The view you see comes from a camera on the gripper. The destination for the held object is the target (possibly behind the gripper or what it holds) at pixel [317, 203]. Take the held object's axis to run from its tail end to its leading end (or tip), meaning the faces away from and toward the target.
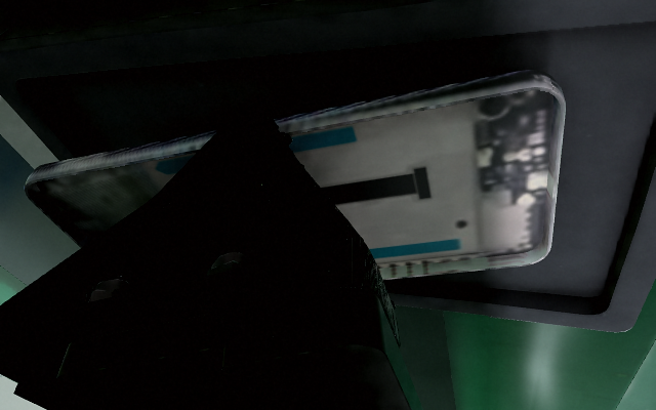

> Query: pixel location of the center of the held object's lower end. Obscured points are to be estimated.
x=293, y=207
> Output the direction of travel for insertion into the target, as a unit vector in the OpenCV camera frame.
[0.26, -0.75, 0.61]
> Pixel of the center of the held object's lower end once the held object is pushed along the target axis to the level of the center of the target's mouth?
x=311, y=163
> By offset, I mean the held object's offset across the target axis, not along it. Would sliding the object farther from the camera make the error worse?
No
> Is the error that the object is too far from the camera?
No
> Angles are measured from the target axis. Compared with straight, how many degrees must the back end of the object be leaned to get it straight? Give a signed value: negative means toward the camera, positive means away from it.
+7°
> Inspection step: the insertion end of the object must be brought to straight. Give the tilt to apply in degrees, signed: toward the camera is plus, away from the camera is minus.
7°
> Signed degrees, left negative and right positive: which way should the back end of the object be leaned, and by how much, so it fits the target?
-10°
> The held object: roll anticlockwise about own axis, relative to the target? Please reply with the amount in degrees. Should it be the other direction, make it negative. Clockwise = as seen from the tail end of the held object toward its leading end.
1
